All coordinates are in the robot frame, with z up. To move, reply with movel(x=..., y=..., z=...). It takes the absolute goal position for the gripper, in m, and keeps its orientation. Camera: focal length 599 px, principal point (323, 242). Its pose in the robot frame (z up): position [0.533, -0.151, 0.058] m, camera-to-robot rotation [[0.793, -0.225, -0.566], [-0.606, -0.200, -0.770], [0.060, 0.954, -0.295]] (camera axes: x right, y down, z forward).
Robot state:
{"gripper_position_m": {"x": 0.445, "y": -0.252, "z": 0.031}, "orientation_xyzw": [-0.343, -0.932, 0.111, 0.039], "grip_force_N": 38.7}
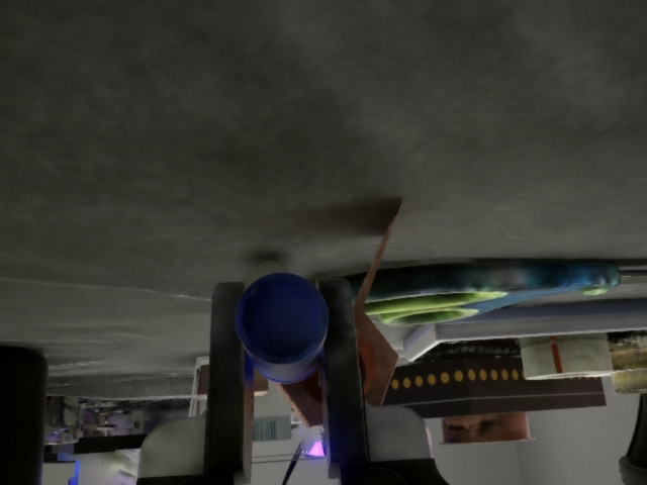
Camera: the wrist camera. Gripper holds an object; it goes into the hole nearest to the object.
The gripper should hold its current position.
movel(x=0.445, y=-0.252, z=0.031)

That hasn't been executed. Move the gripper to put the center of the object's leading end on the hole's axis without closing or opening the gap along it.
movel(x=0.454, y=-0.260, z=0.036)
